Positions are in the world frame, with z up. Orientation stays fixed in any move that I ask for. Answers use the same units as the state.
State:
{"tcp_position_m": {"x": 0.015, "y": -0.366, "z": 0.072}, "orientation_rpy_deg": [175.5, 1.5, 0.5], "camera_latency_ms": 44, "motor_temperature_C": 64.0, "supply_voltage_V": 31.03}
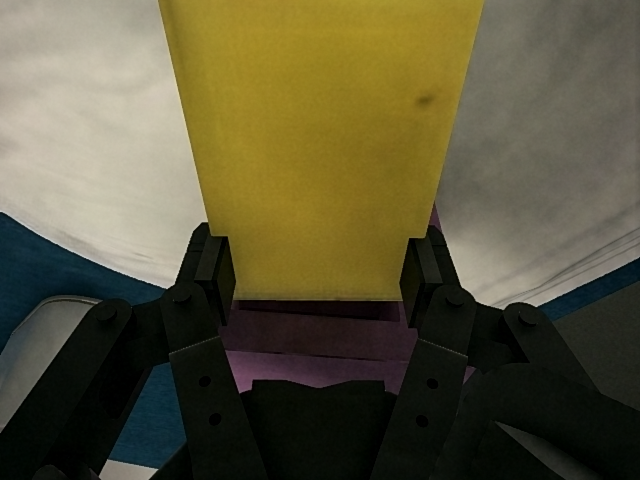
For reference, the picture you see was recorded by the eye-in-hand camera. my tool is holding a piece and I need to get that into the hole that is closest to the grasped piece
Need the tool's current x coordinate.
0.015 m
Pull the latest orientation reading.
[175.5, 1.5, 0.5]
